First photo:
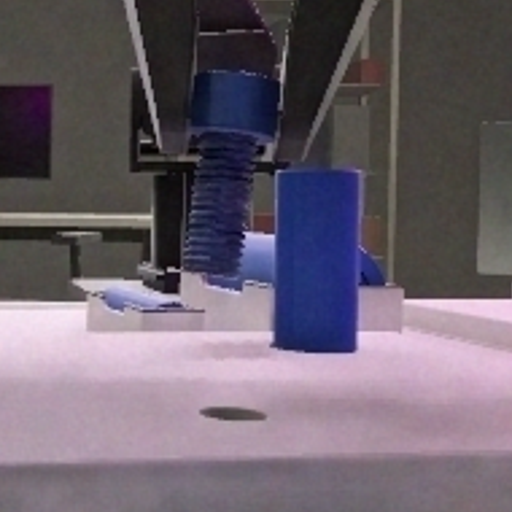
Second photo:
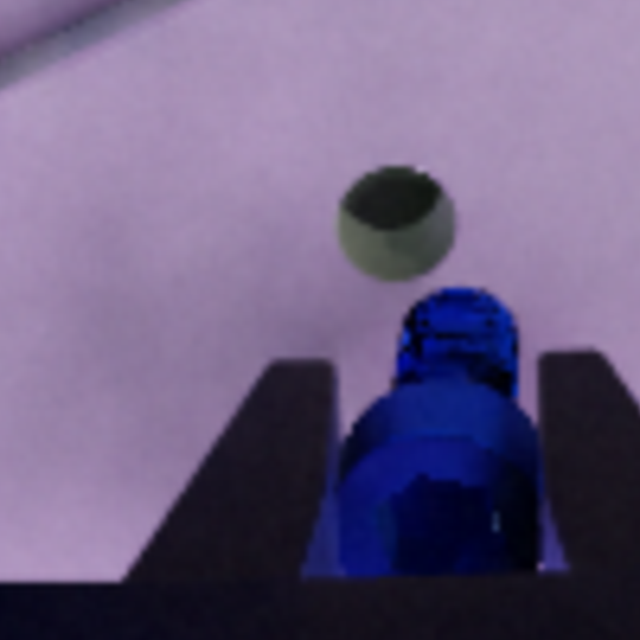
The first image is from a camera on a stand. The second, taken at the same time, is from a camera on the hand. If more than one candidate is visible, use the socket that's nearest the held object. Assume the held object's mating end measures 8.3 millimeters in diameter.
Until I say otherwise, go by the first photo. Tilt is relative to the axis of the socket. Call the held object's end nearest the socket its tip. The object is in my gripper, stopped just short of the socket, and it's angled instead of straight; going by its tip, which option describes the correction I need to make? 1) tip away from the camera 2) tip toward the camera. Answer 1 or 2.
1
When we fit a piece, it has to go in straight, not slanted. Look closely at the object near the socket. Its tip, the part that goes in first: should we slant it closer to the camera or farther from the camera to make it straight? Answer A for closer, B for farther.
B
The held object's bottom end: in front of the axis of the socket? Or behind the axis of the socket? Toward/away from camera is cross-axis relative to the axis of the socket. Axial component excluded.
Behind
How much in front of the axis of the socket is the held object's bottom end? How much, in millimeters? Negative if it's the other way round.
-3.0
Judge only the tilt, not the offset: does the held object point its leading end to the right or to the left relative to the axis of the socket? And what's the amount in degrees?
Left, 7.3 deg
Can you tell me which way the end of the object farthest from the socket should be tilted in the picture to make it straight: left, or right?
Left
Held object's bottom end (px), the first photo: (210, 275)
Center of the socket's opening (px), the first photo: (233, 413)
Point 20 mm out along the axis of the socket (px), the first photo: (236, 270)
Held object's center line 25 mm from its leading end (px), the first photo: (236, 103)
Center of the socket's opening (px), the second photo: (396, 224)
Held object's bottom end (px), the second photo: (459, 338)
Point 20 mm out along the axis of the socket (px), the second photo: (409, 304)
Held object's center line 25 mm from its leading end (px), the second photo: (436, 510)
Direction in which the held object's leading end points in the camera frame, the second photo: [0.07, -0.21, 0.97]
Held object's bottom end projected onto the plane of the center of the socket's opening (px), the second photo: (443, 259)
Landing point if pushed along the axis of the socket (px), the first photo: (208, 407)
